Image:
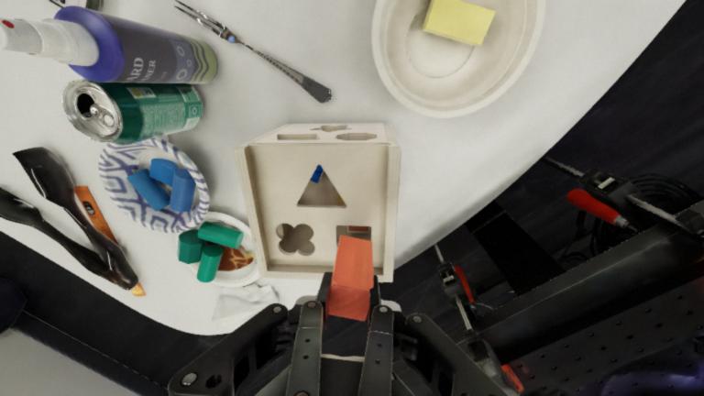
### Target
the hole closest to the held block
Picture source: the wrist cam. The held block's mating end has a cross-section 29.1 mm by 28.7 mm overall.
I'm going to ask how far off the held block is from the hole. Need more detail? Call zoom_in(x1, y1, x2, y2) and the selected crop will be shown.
zoom_in(280, 190, 420, 330)
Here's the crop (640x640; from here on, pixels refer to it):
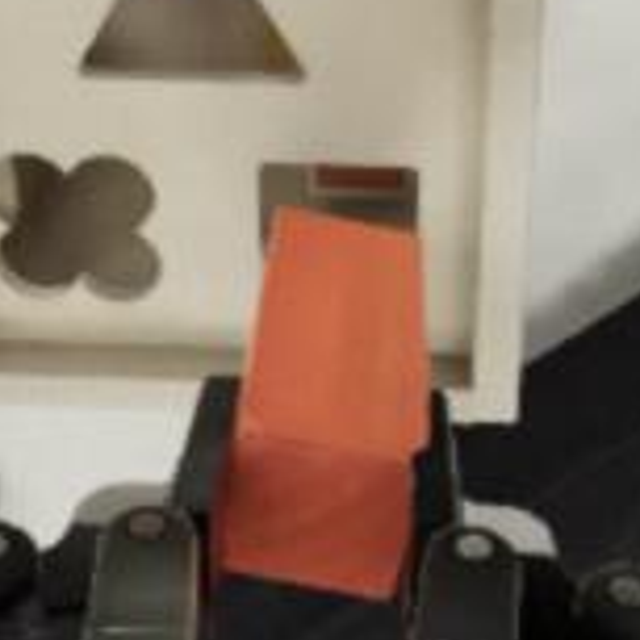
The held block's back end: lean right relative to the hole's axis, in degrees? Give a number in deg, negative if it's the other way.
2
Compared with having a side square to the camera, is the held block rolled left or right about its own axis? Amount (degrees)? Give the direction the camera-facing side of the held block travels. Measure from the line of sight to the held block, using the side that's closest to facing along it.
Right, 8°
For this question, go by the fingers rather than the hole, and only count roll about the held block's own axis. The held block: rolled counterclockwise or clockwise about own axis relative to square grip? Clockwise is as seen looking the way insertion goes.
Clockwise
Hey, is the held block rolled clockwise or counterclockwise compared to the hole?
Clockwise
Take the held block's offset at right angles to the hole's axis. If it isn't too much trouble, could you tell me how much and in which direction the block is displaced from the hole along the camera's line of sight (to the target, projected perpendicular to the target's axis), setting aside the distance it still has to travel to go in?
8 mm toward the camera
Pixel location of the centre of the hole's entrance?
[338, 233]
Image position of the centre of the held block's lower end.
[336, 278]
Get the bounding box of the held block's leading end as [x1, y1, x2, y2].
[252, 203, 424, 349]
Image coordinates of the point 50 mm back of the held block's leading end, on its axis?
[322, 469]
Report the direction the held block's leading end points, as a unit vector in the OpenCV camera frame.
[0.05, -0.41, 0.91]
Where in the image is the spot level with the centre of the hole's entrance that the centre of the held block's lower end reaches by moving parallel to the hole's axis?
[344, 205]
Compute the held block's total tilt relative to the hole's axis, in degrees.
2°
